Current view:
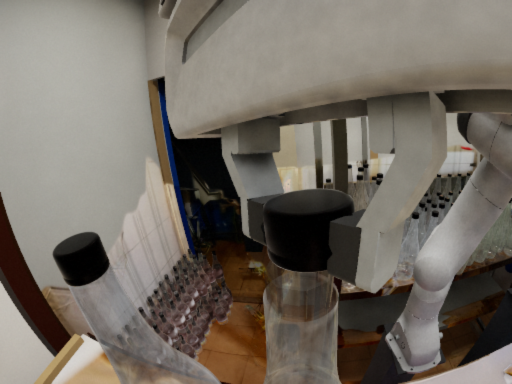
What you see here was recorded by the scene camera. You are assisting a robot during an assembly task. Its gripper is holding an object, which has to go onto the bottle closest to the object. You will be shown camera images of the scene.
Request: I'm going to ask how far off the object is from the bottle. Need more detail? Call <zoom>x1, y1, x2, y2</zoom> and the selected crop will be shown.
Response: <zoom>220, 200, 370, 350</zoom>
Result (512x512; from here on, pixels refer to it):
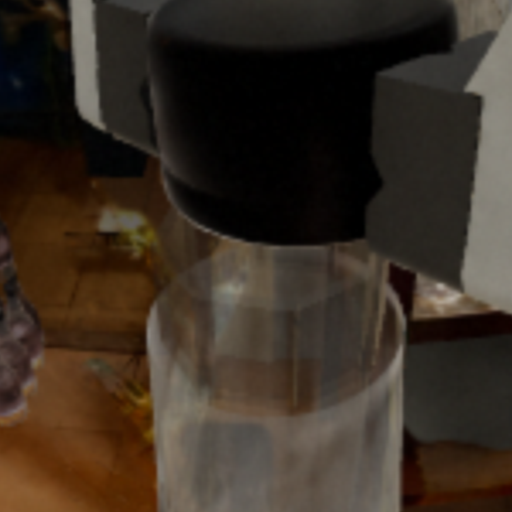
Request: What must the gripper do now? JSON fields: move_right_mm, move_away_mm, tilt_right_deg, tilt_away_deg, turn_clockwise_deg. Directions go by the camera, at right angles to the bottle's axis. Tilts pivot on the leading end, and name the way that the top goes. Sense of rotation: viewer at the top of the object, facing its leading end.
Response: {"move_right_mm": -3.8, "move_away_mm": -4.9, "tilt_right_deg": 3, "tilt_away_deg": -4, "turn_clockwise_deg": 0}
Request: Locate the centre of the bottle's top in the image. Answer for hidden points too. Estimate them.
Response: [273, 229]
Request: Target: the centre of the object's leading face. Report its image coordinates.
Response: [311, 164]
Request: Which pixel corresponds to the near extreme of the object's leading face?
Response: [315, 249]
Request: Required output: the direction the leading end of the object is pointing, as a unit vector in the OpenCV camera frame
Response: [0.14, 0.96, 0.24]
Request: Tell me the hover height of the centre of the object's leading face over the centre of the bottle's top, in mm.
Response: 4.5
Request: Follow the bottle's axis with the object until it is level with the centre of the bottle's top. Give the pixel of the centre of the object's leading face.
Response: [311, 200]
